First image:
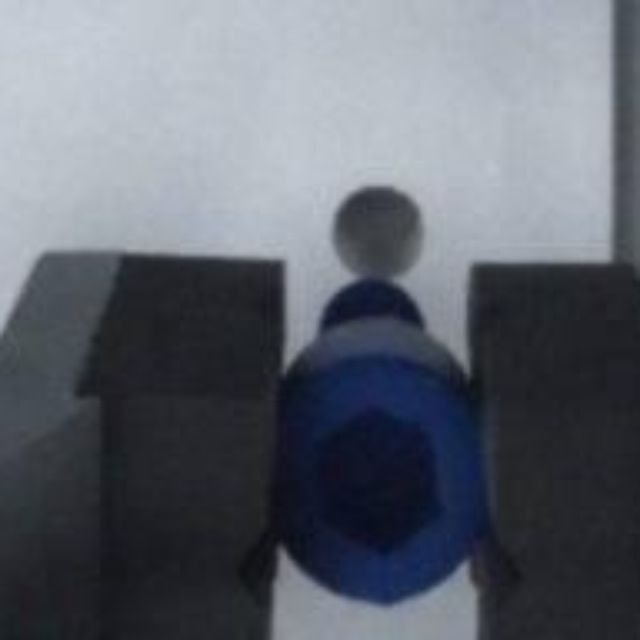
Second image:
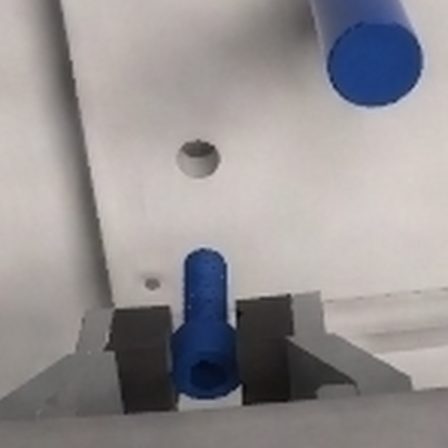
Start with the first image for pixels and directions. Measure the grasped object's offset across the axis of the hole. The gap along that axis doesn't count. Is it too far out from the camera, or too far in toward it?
Too far in toward the camera, 3.5 mm.
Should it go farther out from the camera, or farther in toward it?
Farther out from the camera, 3.5 mm.
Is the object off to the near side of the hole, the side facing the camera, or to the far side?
near
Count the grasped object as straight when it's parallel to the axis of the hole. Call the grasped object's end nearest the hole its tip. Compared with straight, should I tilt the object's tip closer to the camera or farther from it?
Closer to the camera.
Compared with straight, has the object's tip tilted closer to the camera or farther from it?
Farther from the camera.
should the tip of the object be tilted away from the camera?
no
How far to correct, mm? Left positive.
-0.7 mm
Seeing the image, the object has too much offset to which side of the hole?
The left
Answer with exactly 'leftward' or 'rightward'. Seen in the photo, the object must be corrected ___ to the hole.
rightward
